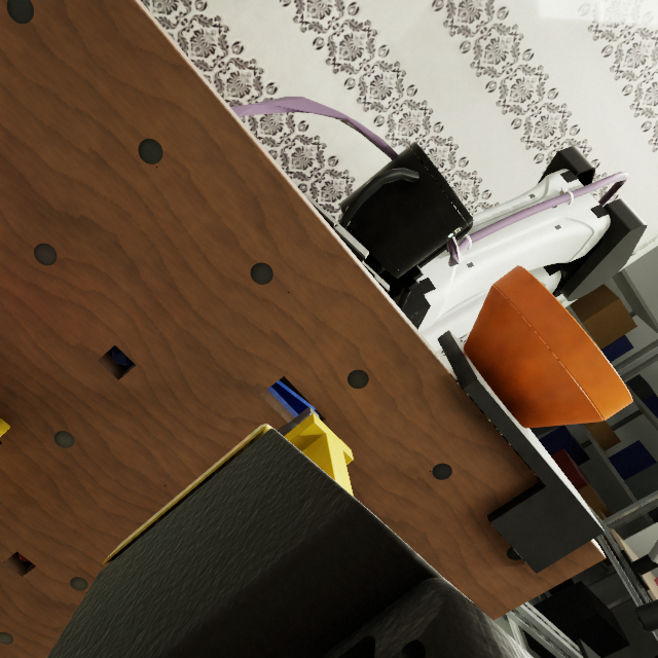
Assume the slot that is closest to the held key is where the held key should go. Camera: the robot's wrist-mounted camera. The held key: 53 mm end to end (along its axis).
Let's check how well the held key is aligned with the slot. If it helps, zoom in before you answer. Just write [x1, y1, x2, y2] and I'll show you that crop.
[240, 310, 400, 470]
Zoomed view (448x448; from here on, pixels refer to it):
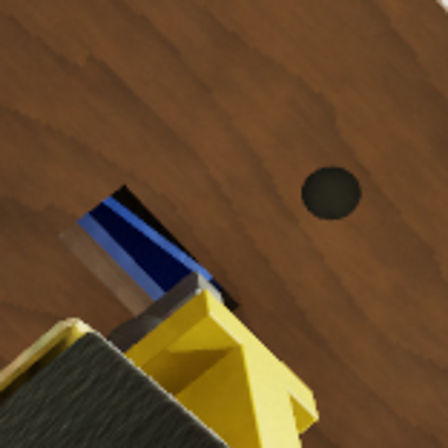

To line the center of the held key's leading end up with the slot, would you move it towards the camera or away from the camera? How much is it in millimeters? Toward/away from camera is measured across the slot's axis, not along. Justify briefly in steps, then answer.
Leading end at [143, 334], slot at [149, 270]
Gap along the axis ≈ 16.6 mm
Pushed straight in, it lands at [157, 247]
Its miss has a component of 24.2 px towards the camera
Scale that way ≈ 8.62 px/mm
Offset = 24.2 / 8.62 = 2.8 mm
Final answer: away, 2.8 mm
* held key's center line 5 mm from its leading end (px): [146, 364]
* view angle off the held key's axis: 31 deg
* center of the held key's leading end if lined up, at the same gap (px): [135, 359]
